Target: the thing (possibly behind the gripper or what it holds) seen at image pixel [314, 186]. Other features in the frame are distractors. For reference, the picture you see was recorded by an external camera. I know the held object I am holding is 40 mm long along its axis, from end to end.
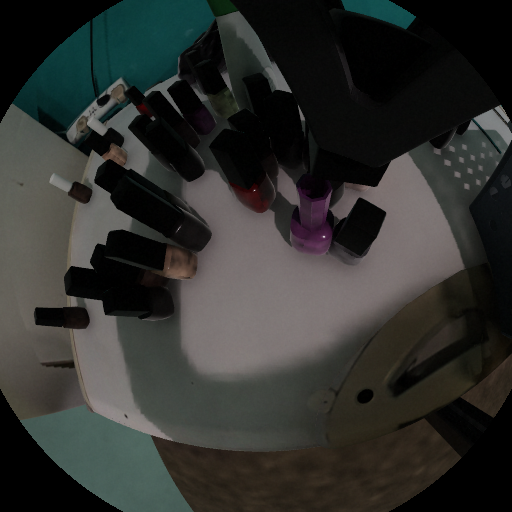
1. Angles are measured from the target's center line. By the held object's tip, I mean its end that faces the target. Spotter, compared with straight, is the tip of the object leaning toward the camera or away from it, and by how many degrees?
Toward the camera, 6°
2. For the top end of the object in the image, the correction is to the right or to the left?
left
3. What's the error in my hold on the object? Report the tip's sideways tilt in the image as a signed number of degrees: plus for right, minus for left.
-7°
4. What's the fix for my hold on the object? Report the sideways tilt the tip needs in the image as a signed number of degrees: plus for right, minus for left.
7°
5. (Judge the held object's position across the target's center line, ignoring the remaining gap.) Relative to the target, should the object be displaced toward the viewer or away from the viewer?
Away from the viewer
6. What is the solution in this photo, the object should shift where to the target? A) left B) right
A
